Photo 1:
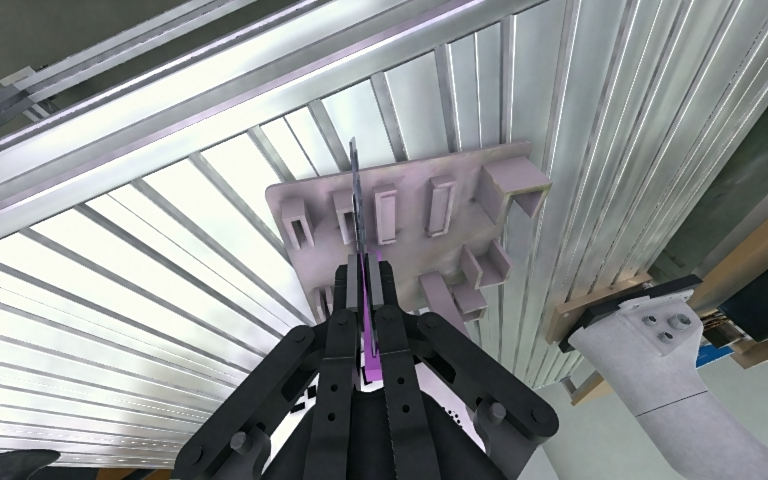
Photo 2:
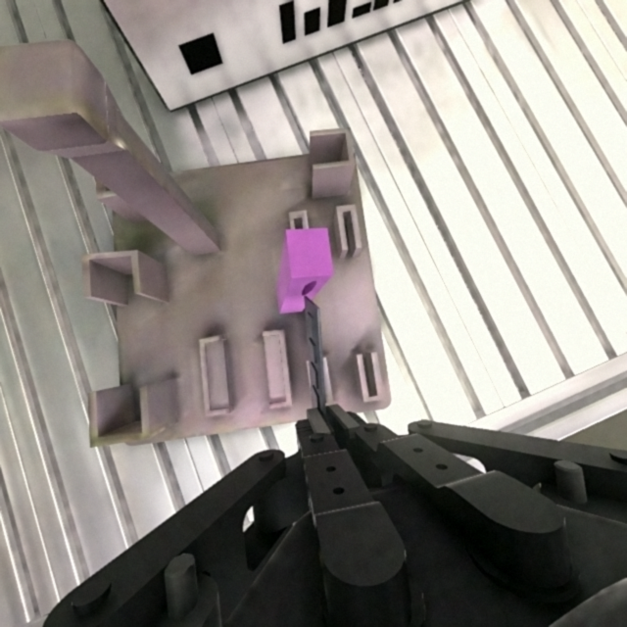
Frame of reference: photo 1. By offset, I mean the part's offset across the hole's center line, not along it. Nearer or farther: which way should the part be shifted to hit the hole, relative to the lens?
Farther
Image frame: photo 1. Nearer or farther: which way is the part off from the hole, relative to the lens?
Nearer
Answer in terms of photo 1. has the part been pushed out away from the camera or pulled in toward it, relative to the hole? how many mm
pulled in toward the camera, 6 mm
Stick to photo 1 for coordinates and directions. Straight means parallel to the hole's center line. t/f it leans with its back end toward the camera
false
